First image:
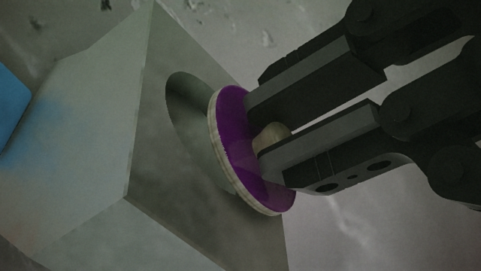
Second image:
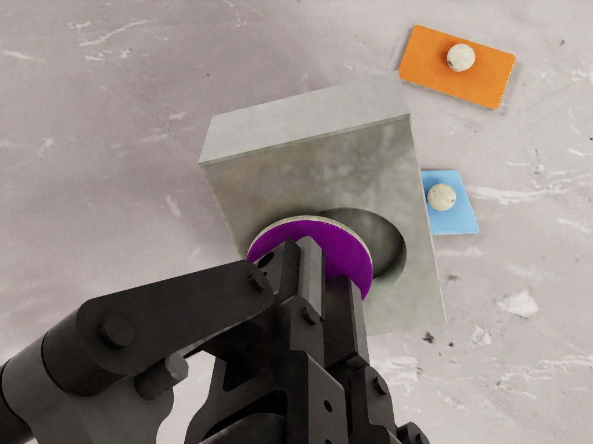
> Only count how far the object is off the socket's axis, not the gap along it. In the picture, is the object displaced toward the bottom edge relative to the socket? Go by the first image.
Yes

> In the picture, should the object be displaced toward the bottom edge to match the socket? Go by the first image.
No

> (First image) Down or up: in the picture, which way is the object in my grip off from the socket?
down

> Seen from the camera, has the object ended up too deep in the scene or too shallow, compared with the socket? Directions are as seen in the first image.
Too deep

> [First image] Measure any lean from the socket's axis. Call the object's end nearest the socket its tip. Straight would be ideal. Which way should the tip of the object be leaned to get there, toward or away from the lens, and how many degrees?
Toward the lens, 4.3°

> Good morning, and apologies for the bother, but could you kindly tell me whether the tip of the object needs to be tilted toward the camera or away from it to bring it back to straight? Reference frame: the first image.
Toward

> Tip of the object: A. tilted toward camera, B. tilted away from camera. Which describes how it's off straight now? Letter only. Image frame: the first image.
B

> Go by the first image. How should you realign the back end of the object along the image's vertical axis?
Tilt it up

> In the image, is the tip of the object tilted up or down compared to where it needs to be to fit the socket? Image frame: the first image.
up
